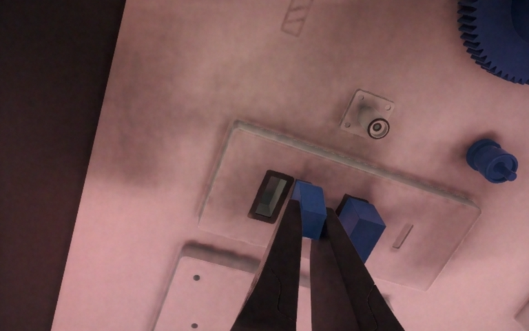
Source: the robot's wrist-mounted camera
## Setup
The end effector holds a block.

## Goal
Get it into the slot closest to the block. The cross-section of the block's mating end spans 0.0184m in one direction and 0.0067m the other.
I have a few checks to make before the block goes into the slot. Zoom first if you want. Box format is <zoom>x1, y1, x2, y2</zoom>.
<zoom>190, 130, 340, 280</zoom>
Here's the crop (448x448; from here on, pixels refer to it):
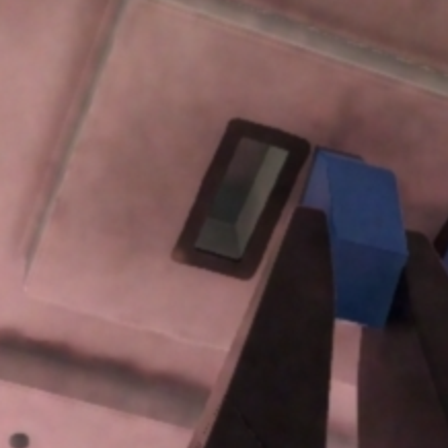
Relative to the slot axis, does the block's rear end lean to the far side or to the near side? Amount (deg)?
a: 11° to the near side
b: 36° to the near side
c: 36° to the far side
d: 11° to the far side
a
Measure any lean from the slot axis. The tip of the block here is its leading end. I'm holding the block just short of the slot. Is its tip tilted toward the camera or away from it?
Away from the camera.
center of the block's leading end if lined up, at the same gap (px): (243, 217)
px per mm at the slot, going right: 7.1
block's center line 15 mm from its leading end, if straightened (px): (335, 273)
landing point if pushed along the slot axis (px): (315, 197)
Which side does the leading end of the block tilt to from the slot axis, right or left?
left
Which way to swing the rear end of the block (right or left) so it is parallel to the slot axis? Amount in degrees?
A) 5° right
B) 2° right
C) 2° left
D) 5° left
D
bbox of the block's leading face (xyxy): [278, 145, 361, 278]
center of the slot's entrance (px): (240, 201)
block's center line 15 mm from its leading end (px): (341, 251)
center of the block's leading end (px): (319, 212)
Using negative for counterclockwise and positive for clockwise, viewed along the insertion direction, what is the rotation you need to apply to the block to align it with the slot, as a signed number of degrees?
+5°
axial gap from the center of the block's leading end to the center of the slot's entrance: 4 mm
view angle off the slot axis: 30°
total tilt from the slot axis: 12°
